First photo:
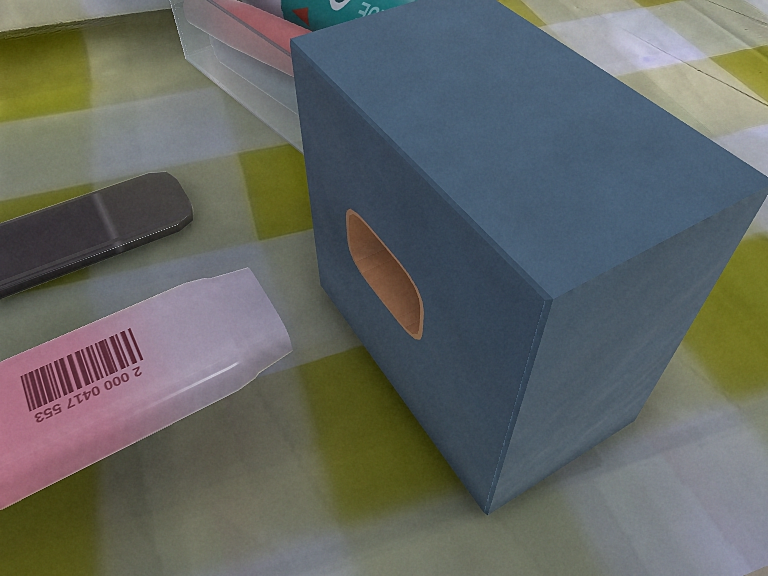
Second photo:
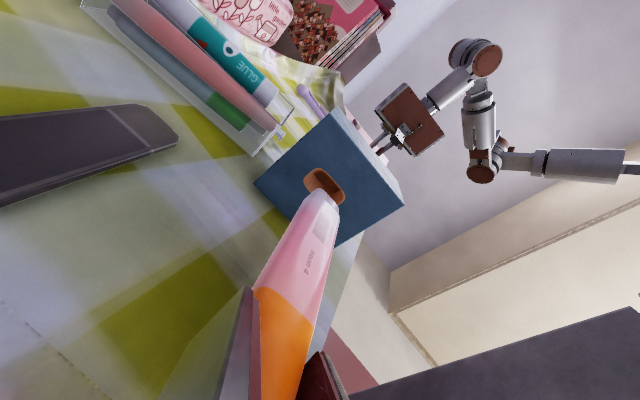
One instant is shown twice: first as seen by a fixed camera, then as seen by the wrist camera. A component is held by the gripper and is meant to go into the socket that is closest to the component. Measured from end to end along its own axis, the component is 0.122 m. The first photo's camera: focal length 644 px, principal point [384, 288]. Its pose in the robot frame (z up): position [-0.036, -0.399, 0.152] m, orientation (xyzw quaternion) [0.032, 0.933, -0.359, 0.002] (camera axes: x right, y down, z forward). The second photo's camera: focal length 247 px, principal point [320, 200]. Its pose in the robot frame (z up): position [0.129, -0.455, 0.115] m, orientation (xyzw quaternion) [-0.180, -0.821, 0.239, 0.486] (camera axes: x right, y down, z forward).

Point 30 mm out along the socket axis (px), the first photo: [262, 328]
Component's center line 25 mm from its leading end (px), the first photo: [153, 361]
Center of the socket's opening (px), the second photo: [324, 189]
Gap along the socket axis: 28 mm
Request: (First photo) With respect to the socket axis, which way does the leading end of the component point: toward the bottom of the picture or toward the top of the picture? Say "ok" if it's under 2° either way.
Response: ok
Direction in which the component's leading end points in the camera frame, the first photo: [0.86, -0.41, 0.30]
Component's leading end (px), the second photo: [325, 201]
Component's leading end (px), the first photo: [269, 308]
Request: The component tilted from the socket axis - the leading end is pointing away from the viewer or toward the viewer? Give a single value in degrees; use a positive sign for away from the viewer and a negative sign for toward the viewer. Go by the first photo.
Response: -2
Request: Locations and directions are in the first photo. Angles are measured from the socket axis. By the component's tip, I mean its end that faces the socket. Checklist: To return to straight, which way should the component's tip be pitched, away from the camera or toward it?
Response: The tip should be pitched 2° away from the camera.
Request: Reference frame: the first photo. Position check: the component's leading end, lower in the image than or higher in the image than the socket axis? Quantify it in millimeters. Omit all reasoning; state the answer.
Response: Higher, 3 mm
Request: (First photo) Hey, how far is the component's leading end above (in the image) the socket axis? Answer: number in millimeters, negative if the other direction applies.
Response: 3
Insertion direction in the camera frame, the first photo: [0.85, -0.40, 0.33]
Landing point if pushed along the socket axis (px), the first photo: [383, 257]
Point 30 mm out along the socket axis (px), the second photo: [317, 207]
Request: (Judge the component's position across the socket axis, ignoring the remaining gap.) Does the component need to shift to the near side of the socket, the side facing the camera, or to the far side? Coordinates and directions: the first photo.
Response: far
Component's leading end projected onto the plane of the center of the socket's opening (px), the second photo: [330, 185]
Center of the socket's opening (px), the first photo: [382, 273]
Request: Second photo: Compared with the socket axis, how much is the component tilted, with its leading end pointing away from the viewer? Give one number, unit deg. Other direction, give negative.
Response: -1
